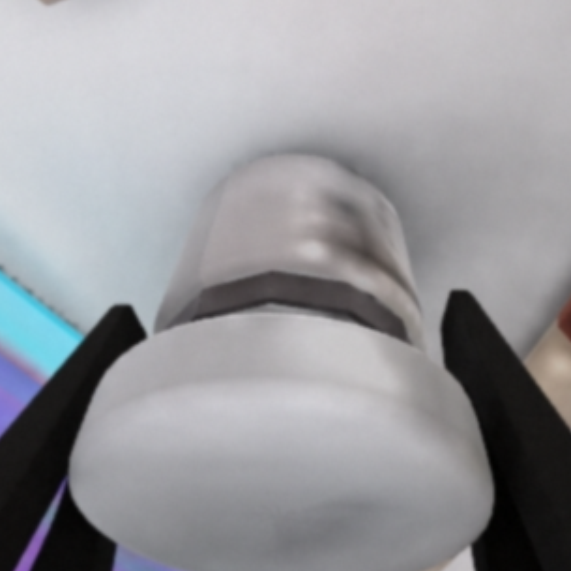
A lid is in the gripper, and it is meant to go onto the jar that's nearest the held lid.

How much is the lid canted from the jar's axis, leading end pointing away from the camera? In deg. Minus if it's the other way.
-3.9
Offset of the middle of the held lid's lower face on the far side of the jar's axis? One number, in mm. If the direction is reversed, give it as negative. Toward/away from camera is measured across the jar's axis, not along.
-10.8
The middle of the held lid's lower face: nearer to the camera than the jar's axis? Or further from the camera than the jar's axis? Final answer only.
nearer
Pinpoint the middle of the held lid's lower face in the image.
[282, 440]
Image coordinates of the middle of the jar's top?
[286, 400]
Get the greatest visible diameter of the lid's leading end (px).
385
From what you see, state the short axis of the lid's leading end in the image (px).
209
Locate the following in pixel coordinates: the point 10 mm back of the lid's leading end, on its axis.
[278, 509]
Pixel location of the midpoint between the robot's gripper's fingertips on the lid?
[288, 313]
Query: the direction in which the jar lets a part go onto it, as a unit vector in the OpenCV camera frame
[0.05, -0.49, 0.87]
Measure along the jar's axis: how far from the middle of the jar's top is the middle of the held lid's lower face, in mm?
14.9 mm
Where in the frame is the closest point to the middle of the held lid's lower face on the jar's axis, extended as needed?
[281, 477]
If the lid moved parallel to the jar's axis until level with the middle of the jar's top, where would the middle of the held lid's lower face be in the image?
[287, 363]
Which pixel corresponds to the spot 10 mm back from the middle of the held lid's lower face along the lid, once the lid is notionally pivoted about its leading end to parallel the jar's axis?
[277, 507]
